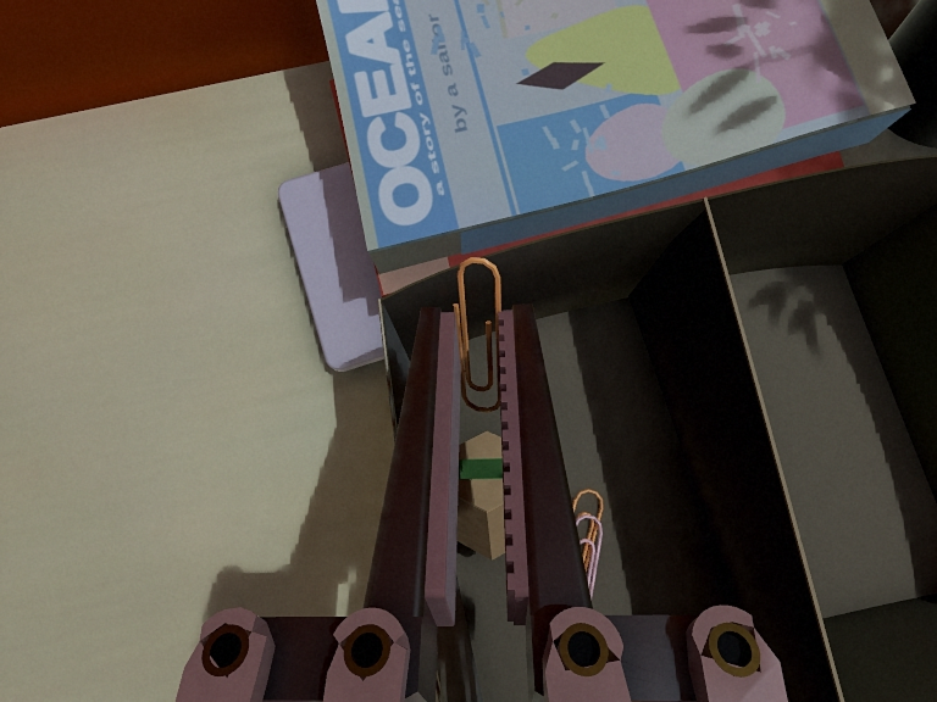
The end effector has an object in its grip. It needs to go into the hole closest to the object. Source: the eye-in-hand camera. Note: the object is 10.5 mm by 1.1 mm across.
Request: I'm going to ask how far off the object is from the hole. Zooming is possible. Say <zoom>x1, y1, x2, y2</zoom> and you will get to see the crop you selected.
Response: <zoom>320, 270, 550, 500</zoom>
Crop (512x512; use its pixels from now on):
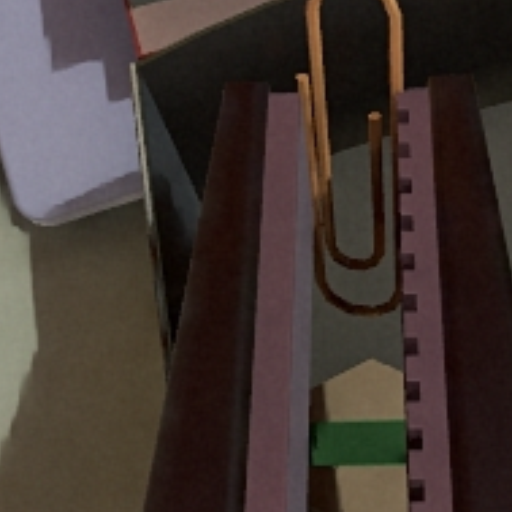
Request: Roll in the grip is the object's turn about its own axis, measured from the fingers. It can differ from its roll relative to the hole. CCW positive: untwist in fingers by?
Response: +12°
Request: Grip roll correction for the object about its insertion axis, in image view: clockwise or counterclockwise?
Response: counterclockwise
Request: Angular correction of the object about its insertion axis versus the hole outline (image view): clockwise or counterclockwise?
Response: counterclockwise
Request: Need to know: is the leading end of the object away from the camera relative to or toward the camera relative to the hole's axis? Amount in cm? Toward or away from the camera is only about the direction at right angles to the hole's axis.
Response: Away, 0.32 cm
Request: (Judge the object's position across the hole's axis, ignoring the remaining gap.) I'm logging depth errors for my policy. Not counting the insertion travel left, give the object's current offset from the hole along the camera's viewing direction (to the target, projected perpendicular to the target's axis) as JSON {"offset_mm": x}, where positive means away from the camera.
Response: {"offset_mm": 3.2}
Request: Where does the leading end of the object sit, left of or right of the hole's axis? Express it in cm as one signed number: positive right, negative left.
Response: 0.03
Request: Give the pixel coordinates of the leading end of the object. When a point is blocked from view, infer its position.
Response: (361,313)
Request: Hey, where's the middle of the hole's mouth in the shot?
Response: (371,442)
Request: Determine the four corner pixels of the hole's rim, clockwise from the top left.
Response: (311,423), (431,420), (433,463), (309,465)
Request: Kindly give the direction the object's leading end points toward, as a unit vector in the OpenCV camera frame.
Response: [0.05, 0.72, 0.70]
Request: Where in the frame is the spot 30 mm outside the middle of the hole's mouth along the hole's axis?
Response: (356,291)
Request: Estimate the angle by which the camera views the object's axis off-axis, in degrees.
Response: 39°
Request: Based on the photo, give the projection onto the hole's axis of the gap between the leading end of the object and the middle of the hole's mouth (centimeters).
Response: 2.20 cm
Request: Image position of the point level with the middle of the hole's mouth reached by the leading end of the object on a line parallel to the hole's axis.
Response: (371,420)
